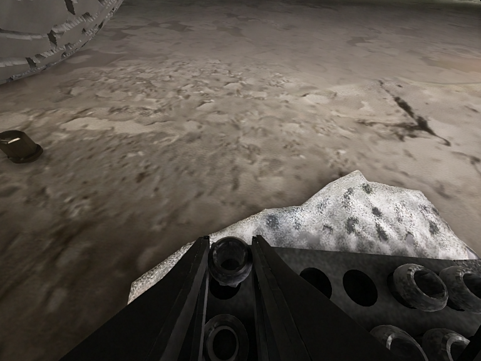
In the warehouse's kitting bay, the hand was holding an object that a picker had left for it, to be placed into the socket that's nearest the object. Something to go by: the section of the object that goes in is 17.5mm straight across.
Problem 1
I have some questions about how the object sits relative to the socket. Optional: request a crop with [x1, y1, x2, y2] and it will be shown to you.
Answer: [180, 240, 280, 340]
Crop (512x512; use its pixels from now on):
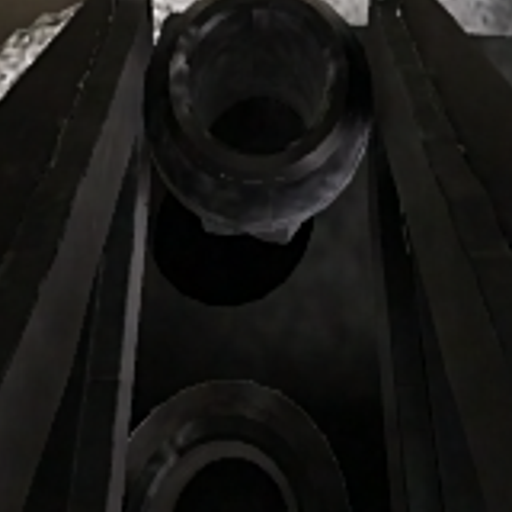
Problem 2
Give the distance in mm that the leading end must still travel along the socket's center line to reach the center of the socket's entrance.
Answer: Can't tell exactly from nearly end-on: about 0 to 6 mm. A look from the side would settle it.
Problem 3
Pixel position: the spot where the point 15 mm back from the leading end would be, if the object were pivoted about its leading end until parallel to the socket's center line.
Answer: [258, 120]
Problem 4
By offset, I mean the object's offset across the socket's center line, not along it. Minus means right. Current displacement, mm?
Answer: -2.8 mm
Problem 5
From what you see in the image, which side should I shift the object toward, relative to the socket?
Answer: The left
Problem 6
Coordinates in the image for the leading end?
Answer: [257, 162]
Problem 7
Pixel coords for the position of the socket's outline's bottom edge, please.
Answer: [224, 307]
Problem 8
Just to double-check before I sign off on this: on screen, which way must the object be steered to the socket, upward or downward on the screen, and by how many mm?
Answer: Downward, 4.3 mm
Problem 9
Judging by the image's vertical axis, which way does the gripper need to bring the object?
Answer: Down
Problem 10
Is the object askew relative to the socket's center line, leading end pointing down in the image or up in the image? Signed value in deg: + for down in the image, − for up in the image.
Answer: 0
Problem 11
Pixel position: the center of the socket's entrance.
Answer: [229, 207]
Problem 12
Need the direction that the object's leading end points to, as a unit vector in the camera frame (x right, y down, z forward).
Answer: [-0.05, 0.64, 0.76]
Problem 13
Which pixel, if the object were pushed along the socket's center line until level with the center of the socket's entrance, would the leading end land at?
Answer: [257, 165]
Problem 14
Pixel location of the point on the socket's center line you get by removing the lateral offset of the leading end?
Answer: [229, 205]
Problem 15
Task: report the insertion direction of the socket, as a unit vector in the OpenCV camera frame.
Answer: [-0.05, 0.65, 0.76]
